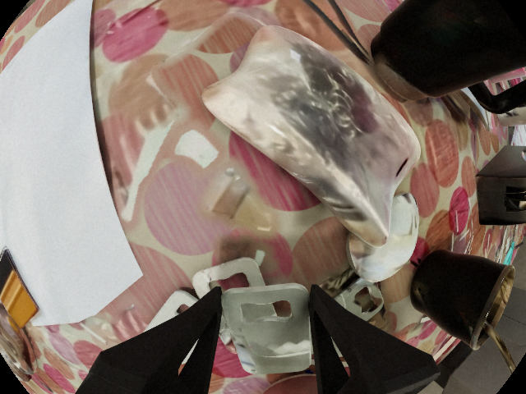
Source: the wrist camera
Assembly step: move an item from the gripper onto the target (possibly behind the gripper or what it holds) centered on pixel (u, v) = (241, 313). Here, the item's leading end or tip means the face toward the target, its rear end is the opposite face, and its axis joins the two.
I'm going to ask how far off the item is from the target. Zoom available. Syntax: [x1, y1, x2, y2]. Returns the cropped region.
[130, 194, 330, 394]
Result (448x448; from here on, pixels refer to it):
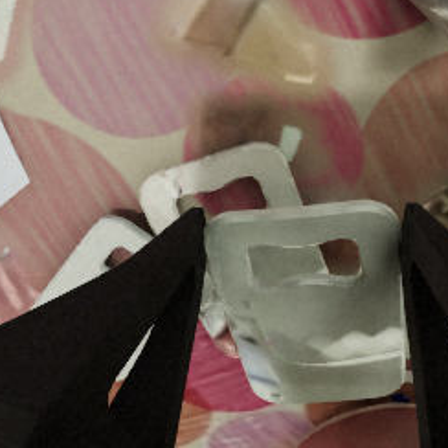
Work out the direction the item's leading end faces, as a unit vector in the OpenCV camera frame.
[0.04, -0.18, 0.98]
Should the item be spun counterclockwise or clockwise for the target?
Counterclockwise
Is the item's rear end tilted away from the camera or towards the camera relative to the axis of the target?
away
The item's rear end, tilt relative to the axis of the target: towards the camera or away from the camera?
away
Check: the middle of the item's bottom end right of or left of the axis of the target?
right
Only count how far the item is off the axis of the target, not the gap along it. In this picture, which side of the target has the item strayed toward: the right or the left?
It has strayed toward the right.
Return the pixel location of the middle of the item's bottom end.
(316, 318)
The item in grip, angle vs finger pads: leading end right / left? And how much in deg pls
Unclear from this view: somewhere between 7° left and 21° right. I'd look again from closer, or from another side.
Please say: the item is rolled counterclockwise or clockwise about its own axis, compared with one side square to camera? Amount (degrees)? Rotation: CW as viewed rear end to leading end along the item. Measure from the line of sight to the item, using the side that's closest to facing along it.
7° counterclockwise
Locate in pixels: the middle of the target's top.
(248, 268)
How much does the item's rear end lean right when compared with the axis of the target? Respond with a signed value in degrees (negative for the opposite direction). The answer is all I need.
-12
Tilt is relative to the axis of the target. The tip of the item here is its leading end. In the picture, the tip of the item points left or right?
right
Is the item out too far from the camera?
Yes
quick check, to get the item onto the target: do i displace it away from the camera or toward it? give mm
toward the camera, 2.3 mm
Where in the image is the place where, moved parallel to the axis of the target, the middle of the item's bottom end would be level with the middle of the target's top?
(300, 265)
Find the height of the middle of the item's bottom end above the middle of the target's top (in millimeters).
29.4
